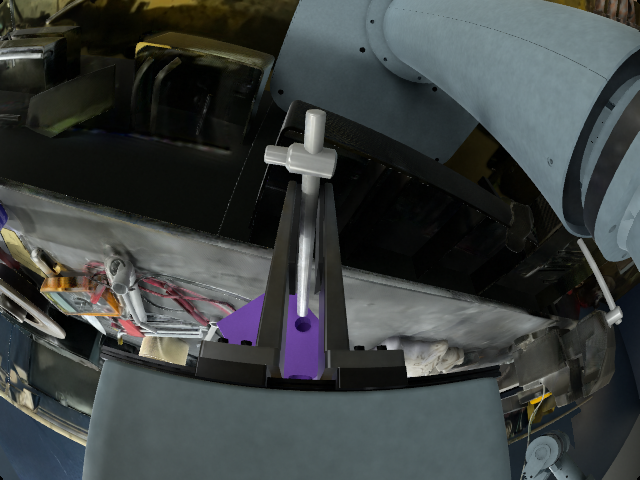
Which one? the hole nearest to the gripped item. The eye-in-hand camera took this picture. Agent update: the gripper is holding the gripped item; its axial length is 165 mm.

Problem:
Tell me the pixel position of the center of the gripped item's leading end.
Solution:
(302, 313)

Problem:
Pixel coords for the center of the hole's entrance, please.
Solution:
(303, 324)

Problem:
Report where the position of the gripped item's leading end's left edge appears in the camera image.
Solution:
(296, 313)

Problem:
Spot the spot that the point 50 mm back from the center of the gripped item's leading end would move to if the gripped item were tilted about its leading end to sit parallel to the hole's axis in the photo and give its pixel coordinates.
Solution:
(295, 281)

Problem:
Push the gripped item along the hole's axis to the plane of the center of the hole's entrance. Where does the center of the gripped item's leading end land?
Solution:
(303, 319)

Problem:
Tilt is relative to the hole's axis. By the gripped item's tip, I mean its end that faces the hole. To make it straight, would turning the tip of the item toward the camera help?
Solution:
No

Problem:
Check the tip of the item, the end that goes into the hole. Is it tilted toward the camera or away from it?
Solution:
Toward the camera

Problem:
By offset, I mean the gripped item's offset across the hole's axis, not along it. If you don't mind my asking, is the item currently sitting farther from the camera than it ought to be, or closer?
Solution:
farther

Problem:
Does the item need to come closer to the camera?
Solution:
Yes.

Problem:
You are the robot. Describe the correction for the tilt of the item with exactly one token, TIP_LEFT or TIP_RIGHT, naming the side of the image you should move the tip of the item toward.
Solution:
TIP_RIGHT
